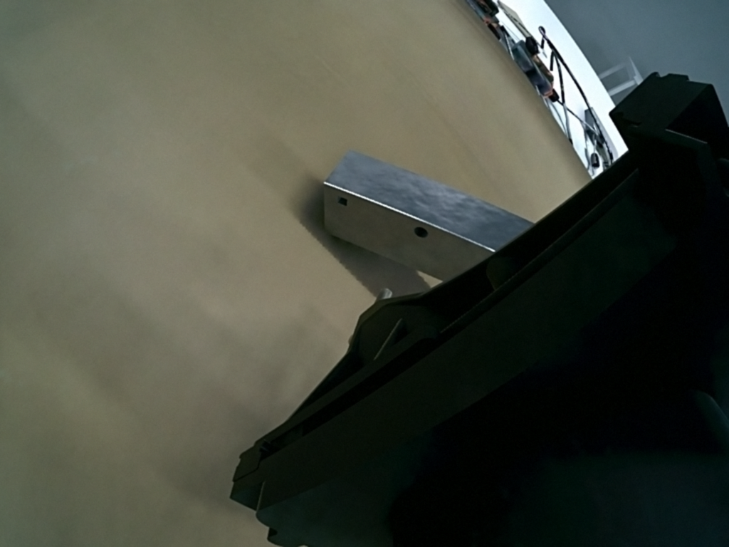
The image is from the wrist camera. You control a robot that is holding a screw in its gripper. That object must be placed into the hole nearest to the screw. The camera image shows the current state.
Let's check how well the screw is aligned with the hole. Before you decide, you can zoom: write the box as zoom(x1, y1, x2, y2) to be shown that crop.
zoom(360, 190, 490, 320)
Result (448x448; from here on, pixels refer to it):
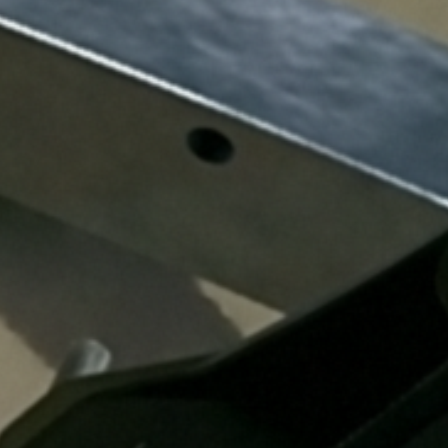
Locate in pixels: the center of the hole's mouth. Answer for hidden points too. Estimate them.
[210, 145]
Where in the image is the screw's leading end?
[93, 349]
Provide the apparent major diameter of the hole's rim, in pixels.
52 px
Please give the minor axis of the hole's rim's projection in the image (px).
33 px
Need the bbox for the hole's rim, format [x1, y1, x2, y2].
[185, 127, 234, 164]
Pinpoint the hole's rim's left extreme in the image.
[186, 134]
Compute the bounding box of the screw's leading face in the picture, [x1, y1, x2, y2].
[73, 335, 113, 362]
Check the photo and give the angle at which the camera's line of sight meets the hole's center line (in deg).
51 degrees
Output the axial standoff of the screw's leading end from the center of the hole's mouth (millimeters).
32 mm
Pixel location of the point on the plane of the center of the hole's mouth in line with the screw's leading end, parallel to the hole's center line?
[182, 162]
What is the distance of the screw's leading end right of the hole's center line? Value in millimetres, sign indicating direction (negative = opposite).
-2
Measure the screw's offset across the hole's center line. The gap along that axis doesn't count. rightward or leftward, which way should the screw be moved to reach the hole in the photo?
rightward
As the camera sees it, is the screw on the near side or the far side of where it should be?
the far side
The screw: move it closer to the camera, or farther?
Closer
